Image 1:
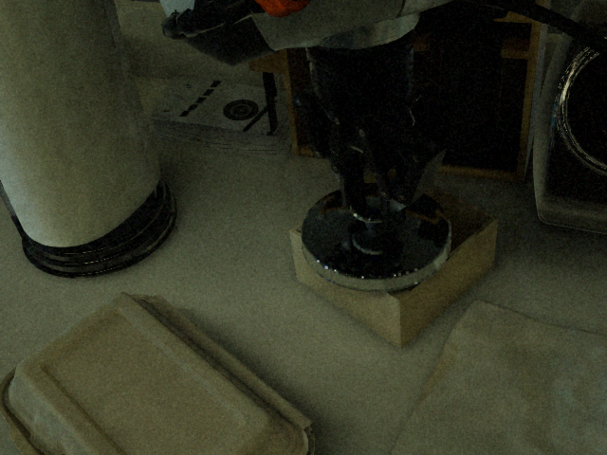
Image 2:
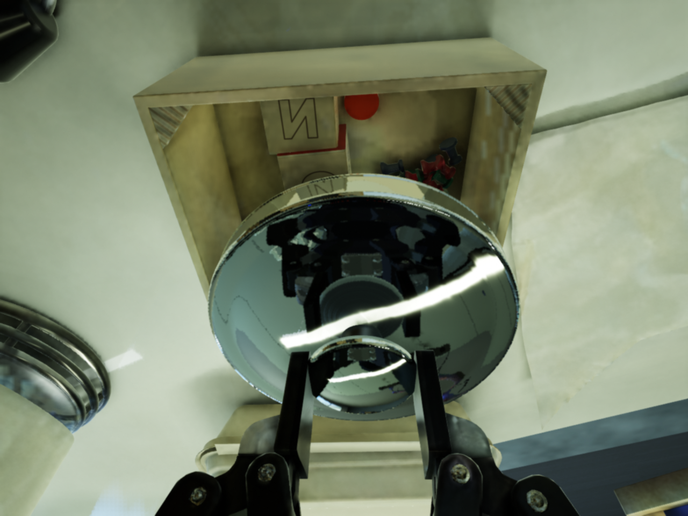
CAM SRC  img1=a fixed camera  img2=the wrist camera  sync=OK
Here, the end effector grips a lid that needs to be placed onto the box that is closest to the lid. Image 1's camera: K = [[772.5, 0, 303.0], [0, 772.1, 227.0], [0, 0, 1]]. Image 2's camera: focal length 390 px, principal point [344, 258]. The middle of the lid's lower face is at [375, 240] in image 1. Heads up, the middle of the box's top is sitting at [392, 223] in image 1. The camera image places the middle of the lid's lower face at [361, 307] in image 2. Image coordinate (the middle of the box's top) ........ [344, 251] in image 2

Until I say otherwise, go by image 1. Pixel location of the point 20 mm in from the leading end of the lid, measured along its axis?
[375, 222]
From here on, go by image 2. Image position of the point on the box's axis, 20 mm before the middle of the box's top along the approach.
[343, 283]
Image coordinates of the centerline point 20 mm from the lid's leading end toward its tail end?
[361, 340]
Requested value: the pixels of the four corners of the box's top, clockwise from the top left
[125, 95], [548, 68], [482, 350], [226, 356]
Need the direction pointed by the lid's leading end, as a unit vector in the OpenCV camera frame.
[0.04, -0.56, 0.82]
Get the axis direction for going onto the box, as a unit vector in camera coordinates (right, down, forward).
[0.02, -0.61, 0.79]
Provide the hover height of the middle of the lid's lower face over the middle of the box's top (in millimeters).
4.1
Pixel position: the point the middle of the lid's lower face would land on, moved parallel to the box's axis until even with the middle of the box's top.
[361, 301]
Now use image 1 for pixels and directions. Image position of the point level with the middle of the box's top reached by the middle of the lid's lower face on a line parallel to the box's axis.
[375, 243]
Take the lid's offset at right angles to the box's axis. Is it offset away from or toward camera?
Toward
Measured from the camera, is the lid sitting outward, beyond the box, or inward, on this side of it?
Inward
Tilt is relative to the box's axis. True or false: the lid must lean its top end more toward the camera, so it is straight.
True
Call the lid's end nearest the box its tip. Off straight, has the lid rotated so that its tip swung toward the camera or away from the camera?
Toward the camera
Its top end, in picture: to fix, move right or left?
left
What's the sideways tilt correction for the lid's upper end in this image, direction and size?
Left, 2°
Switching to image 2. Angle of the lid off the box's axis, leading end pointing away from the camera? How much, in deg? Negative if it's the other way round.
3
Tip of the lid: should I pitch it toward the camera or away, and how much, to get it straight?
Toward, 3°
